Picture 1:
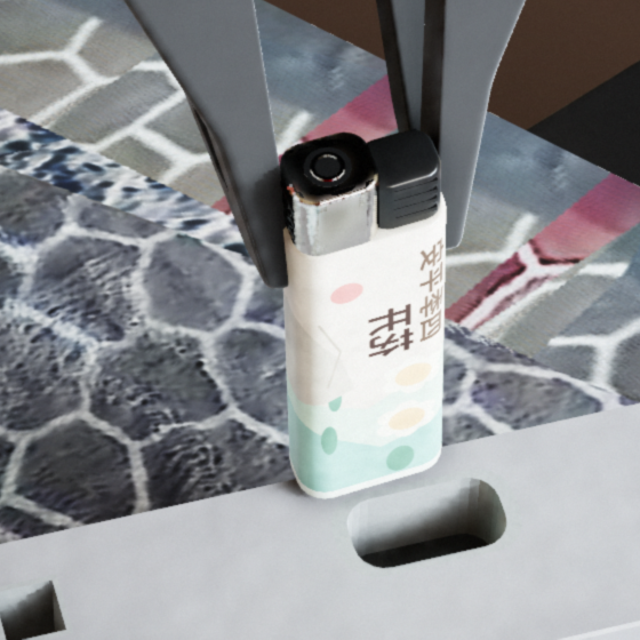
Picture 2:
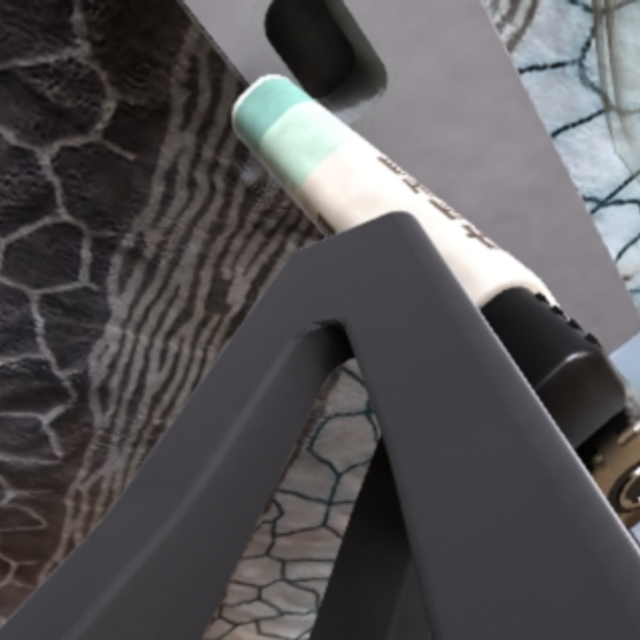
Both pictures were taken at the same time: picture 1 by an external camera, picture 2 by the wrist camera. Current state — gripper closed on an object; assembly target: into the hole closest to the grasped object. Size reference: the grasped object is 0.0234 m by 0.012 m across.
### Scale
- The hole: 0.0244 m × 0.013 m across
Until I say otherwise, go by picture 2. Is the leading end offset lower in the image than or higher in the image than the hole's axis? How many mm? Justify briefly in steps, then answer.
Leading end at (290, 139), hole at (328, 54)
Gap along the axis ≈ 1.9 mm
Pushed straight in, it lands at (287, 135)
Its miss has a component of 77.5 px toward the bottom of the picture
Scale that way ≈ 6.11 px/mm
Offset = 77.5 / 6.11 = 12.7 mm
=> Lower, 12.7 mm
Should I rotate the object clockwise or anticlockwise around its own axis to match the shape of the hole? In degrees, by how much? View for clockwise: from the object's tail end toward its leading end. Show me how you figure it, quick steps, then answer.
Across its leading end, its midline runs from (264, 164) to (317, 113)
Matched to the hole, that would run from (263, 163) to (318, 115)
So it's rolled about 3° anticlockwise
=> Clockwise, 3°
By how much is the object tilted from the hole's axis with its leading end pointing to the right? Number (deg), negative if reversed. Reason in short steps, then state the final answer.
Leading end at (290, 139)
50 mm back along its center line: (437, 282)
If it were straight, that would be at (412, 280)
The difference has a component of 26.8 px to the right
At about 8.23 px/mm, that's 26.8 / 8.23 = 3.3 mm
Its tail end leans asin(3.3 / 50) = 4° that way, so its leading end points to the left
=> -4
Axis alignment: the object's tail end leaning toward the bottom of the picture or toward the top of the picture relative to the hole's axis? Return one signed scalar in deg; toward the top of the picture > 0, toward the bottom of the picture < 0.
-1
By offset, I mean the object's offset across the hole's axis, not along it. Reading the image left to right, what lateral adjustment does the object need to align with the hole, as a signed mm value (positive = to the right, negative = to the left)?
+7.2 mm
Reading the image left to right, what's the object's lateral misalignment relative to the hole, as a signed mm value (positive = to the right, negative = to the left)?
-7.2 mm
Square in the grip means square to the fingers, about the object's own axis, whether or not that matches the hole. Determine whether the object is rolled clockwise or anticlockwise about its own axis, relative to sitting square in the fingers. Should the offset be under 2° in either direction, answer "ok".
Anticlockwise
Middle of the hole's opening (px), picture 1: (427, 522)
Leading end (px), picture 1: (365, 455)
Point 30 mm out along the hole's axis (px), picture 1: (435, 411)
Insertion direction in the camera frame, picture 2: [-0.31, -0.51, 0.80]
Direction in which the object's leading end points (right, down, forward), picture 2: [-0.37, -0.52, 0.77]
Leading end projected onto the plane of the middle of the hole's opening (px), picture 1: (365, 462)
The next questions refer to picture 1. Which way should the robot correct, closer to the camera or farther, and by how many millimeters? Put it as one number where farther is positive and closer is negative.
-10.4 mm
